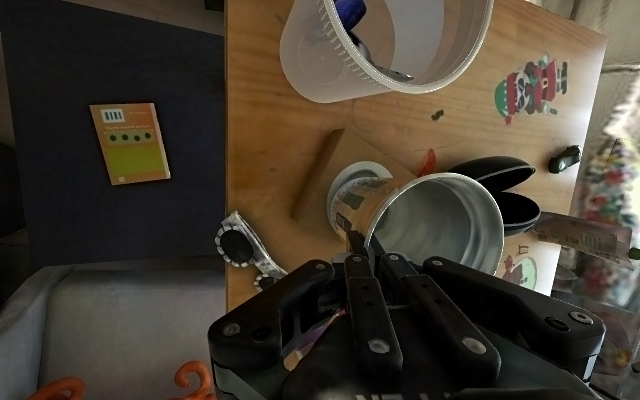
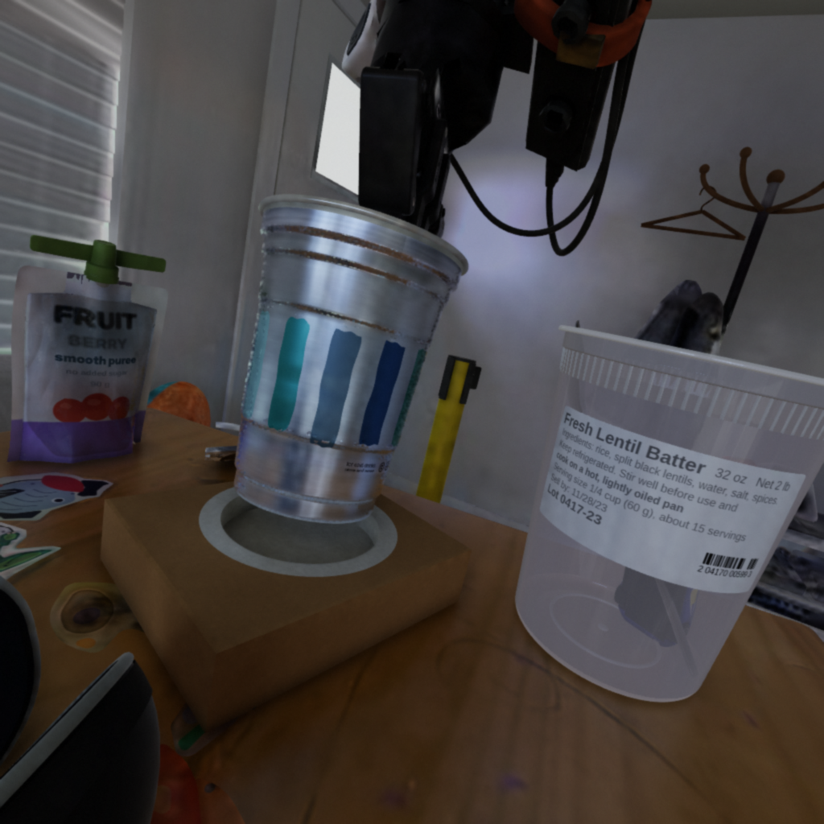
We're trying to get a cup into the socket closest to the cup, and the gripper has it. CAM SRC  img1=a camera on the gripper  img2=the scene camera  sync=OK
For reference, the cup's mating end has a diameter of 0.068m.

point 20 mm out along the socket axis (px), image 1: (374, 206)
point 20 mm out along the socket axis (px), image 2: (310, 480)
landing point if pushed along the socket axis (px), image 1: (357, 207)
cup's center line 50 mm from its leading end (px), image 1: (382, 221)
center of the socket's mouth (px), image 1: (364, 202)

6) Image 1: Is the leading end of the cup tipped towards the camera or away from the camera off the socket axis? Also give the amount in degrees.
away, 8°
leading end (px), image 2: (304, 497)

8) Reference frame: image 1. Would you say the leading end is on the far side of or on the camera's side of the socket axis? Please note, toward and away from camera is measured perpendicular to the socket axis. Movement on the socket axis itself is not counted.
camera's side

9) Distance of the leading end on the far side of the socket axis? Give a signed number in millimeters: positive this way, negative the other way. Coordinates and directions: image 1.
-6
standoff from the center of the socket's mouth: 7 mm
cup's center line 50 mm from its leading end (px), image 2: (329, 396)

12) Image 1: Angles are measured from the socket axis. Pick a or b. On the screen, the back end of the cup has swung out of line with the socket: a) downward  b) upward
a

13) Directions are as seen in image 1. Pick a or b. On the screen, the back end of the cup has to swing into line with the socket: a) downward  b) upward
b
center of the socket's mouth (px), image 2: (303, 520)
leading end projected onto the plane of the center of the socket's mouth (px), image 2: (302, 510)
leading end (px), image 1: (360, 208)
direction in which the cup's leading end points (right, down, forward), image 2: [-0.25, 0.97, 0.07]

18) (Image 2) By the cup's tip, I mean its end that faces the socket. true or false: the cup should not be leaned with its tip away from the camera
false

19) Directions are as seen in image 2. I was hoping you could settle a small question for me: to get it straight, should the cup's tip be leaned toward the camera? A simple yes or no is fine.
No
